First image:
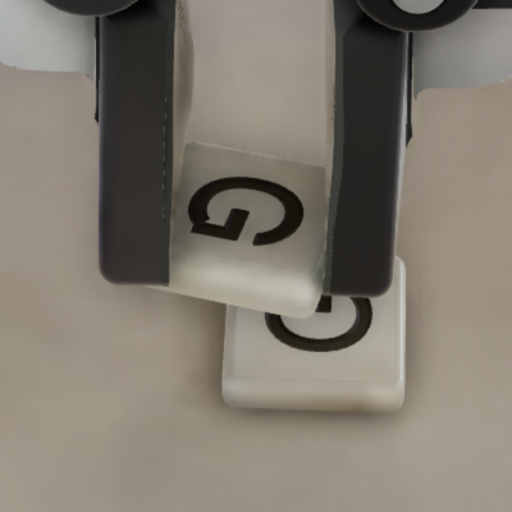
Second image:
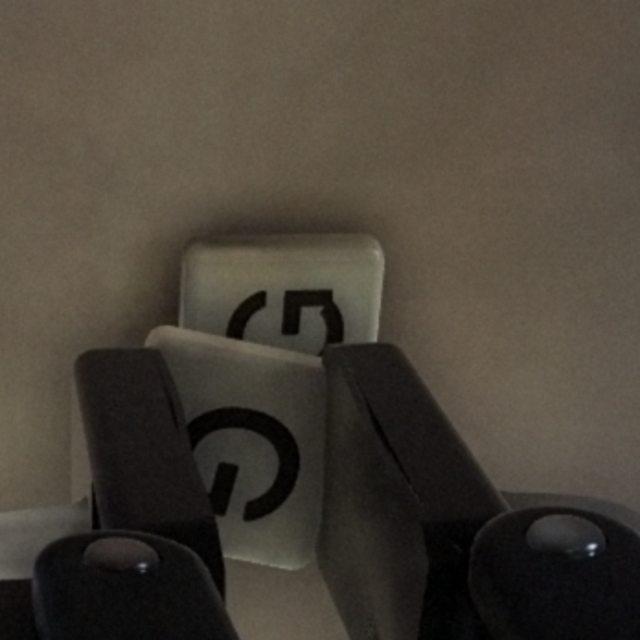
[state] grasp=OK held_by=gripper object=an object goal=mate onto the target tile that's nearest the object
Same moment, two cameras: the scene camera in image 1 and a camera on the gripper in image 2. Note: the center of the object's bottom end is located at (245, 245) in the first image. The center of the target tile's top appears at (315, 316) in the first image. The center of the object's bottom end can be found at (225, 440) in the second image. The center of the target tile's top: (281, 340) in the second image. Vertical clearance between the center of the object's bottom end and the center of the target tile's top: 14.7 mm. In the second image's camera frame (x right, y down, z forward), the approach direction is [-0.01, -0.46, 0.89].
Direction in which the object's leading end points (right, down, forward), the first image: [0.01, 0.79, 0.62]
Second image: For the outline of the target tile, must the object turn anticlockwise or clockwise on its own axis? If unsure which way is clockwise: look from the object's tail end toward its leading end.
Anticlockwise
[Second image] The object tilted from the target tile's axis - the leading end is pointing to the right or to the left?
Left
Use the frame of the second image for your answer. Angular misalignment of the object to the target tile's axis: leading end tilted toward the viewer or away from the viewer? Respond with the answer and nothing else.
Away
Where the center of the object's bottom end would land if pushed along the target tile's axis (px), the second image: (205, 366)
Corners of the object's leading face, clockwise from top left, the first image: (182, 172), (358, 207), (311, 323), (127, 284)
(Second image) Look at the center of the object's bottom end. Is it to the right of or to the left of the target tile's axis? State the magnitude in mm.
7.9 mm left
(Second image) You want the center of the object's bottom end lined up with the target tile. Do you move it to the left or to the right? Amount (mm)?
7.9 mm right
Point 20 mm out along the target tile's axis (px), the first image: (318, 194)
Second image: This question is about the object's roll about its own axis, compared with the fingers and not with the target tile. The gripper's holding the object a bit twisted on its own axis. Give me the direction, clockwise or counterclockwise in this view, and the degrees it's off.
Clockwise, 14°
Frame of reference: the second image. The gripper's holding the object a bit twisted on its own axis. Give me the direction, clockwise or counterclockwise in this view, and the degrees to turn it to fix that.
Counterclockwise, 14°
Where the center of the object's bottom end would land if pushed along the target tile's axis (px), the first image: (245, 333)
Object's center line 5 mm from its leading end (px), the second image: (234, 458)
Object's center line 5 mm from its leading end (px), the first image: (246, 207)
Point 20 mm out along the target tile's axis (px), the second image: (318, 441)
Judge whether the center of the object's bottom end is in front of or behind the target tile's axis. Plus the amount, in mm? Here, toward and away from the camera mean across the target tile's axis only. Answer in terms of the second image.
0.2 mm behind
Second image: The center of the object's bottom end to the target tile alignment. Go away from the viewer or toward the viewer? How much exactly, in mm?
0.2 mm toward
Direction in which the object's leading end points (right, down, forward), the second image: [-0.03, -0.30, 0.95]
